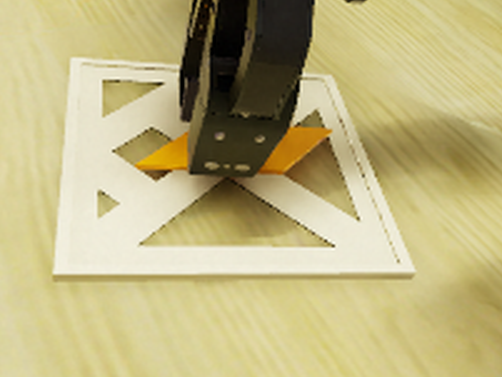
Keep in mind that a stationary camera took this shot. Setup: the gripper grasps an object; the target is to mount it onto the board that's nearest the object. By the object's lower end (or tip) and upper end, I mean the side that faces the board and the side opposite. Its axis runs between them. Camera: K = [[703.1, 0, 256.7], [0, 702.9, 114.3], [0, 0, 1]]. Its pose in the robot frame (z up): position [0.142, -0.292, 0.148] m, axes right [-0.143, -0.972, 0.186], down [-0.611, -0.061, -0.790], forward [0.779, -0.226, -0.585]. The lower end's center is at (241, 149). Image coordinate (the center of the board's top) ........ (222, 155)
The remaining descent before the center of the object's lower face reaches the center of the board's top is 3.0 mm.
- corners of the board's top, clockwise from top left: (80, 64), (324, 80), (400, 268), (67, 269)
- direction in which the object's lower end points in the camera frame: [-0.19, 0.78, 0.59]
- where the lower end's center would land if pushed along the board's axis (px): (239, 154)

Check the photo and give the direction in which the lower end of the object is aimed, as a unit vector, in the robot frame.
[0.01, 0.01, -1.00]

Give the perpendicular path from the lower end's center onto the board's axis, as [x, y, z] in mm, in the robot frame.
[-1.1, 7.5, 0.0]

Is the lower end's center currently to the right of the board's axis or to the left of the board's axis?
right

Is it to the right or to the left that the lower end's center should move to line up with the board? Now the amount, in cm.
left, 0.70 cm

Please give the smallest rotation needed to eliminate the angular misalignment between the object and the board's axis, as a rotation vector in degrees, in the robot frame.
[0, 0, 0]

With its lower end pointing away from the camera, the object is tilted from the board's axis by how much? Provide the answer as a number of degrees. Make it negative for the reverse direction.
+0.3

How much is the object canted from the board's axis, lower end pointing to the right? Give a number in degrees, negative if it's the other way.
-0.5

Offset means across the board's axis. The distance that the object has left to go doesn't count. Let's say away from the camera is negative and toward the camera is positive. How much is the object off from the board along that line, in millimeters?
-3.0 mm

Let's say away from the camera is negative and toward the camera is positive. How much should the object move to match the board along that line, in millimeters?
+3.0 mm
